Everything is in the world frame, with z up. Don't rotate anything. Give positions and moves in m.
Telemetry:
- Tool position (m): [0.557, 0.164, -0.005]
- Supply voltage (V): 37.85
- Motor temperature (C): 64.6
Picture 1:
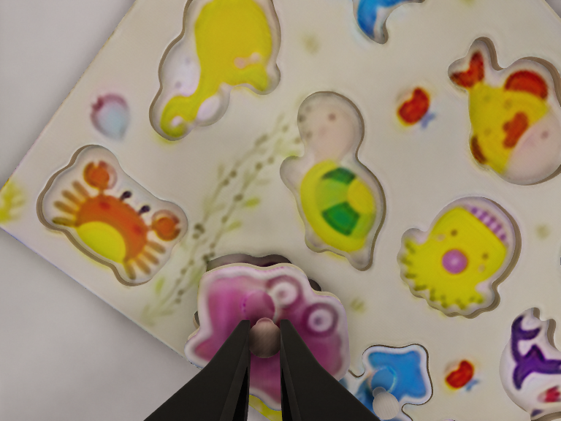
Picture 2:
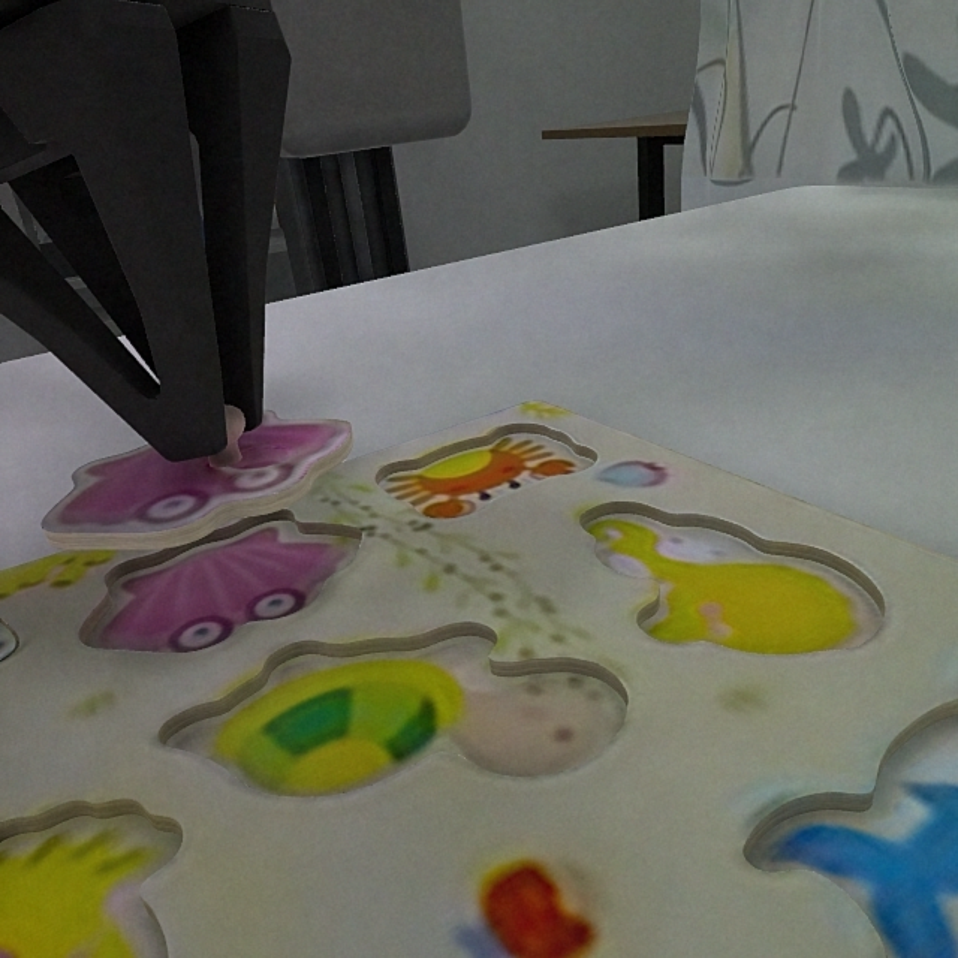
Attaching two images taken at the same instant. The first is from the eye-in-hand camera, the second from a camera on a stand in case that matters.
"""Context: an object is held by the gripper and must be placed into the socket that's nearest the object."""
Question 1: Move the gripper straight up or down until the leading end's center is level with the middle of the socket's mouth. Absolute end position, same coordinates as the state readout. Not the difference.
[0.557, 0.164, -0.032]
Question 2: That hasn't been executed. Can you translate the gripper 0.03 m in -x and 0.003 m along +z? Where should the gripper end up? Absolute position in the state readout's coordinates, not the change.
[0.527, 0.164, -0.002]
